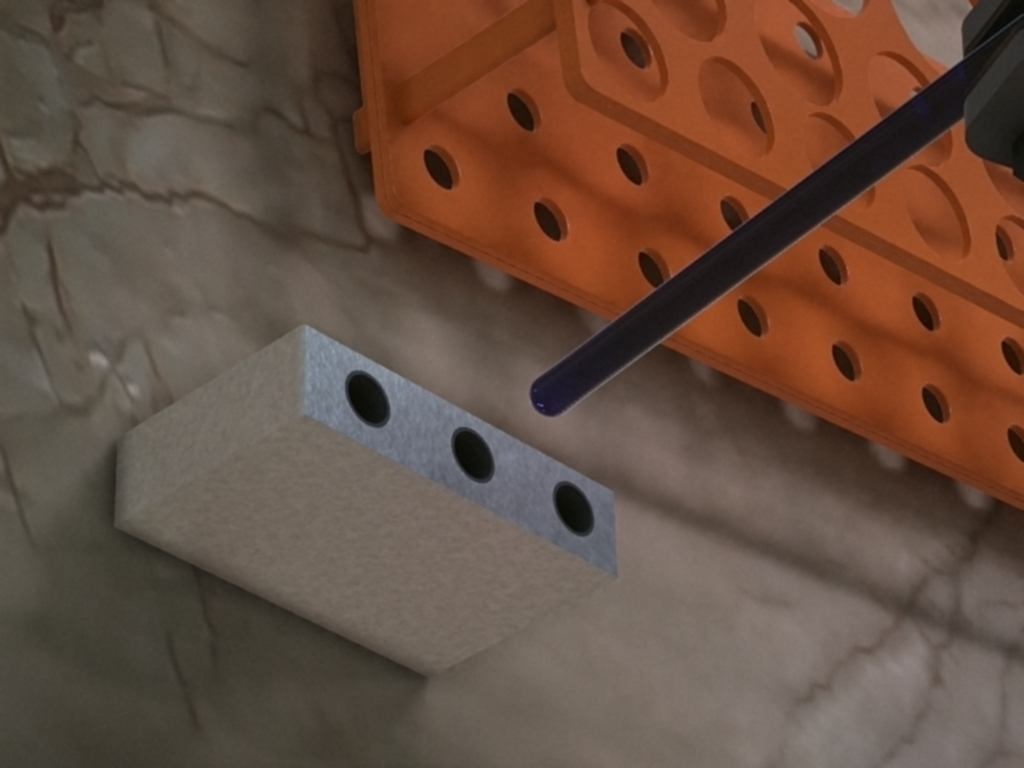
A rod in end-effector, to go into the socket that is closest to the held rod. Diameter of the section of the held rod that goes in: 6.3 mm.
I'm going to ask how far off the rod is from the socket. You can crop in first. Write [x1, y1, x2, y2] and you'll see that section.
[380, 270, 710, 600]
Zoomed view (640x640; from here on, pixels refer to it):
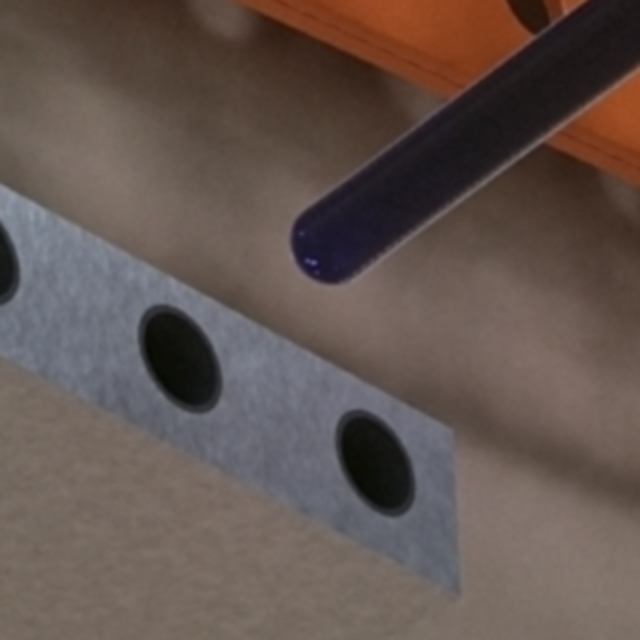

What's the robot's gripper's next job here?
Swing the rod's tail end 5.4° down in the image and 5.9° away from the camera, pivoting on its leading end. Move the rod 1.7 mm down in the image and 1.5 mm towards the camera. Then guide it straight in.

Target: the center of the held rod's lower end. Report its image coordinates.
(306, 261)

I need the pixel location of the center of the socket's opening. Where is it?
(180, 358)

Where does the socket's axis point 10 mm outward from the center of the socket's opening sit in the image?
(277, 304)

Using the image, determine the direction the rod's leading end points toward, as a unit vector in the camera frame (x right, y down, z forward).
[-0.61, 0.46, 0.65]

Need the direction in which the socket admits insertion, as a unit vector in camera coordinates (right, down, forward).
[-0.71, 0.41, 0.57]

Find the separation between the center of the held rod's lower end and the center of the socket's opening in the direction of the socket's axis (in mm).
13.1 mm

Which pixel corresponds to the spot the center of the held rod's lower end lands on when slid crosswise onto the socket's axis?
(307, 287)

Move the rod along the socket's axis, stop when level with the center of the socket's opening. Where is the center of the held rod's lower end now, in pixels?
(179, 333)
